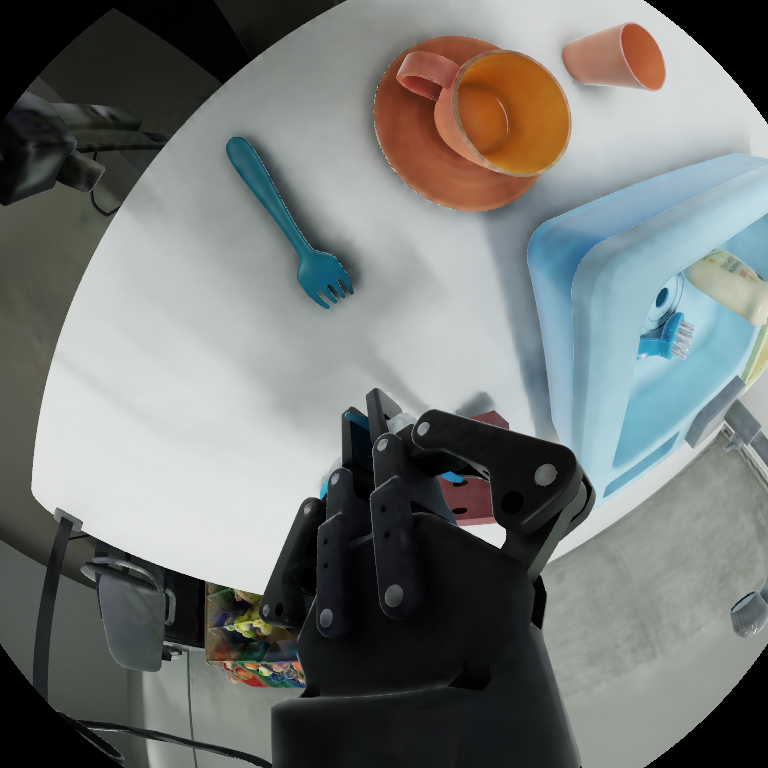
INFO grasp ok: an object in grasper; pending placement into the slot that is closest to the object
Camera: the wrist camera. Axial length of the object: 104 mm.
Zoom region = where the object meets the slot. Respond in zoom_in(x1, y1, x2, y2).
zoom_in(410, 430, 510, 530)
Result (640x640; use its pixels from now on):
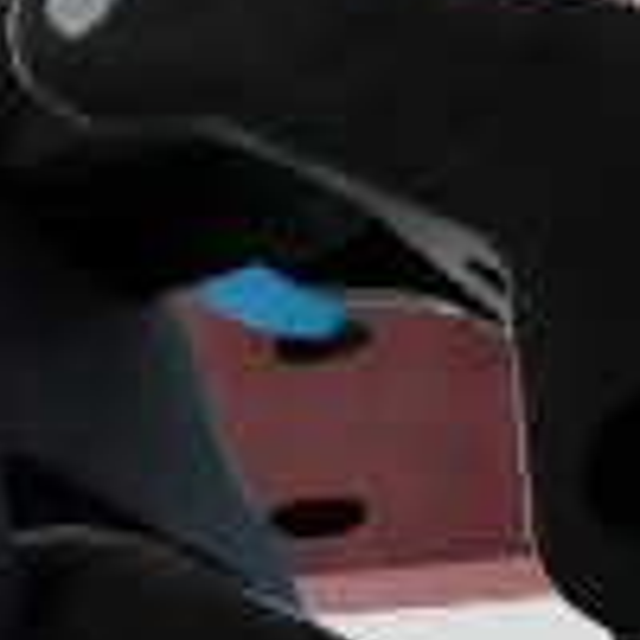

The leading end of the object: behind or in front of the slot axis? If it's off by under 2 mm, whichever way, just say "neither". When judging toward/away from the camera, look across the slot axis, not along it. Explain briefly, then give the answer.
Leading end at [318, 327], slot at [322, 341]
Gap along the axis ≈ 9.8 mm
Pushed straight in, it lands at [365, 348]
Its miss has a component of 41.8 px toward the viewer
Scale that way ≈ 7.28 px/mm
Offset = 41.8 / 7.28 = 5.7 mm
Answer: In front

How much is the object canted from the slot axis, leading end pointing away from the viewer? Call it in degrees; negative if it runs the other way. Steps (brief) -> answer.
If it were straight, the object would be seen about 36° from end-on
It's seen about 33° from end-on
Its rear end leans 36 - 33 = 3° toward the viewer, so its leading end points away from the viewer
Answer: 3
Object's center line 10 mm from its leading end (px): [274, 300]
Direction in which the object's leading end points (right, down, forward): [0.63, 0.51, 0.59]
